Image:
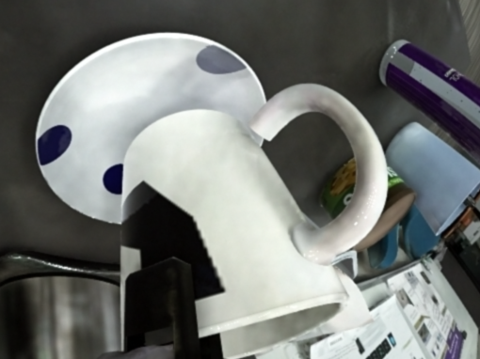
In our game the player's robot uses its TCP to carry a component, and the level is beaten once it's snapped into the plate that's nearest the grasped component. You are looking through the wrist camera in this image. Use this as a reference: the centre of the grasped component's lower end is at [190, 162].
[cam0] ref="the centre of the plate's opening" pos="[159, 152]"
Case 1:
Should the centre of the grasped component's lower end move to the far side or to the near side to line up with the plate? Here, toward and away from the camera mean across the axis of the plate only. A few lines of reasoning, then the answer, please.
Leading end at [190, 162], plate at [159, 152]
Gap along the axis ≈ 6.7 mm
Pushed straight in, it lands at [187, 155]
Its miss has a component of 13.0 px to the far side
Scale that way ≈ 1.23 px/mm
Offset = 13.0 / 1.23 = 10.6 mm
So: near side

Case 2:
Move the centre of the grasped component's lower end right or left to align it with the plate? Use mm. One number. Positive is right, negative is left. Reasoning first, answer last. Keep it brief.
Leading end at [190, 162], plate at [159, 152]
Gap along the axis ≈ 6.7 mm
Pushed straight in, it lands at [187, 155]
Its miss has a component of 24.5 px right
Scale that way ≈ 1.71 px/mm
Offset = 24.5 / 1.71 = 14.3 mm
So: -14.3

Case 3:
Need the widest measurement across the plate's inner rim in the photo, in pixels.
229 px

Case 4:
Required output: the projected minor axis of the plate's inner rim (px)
178 px

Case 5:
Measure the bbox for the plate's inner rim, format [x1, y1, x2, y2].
[39, 40, 264, 223]

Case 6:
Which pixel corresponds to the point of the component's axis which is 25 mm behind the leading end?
[199, 195]

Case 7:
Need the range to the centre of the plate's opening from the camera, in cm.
17.2 cm

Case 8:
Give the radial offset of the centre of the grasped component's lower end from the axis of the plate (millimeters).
17.8 mm
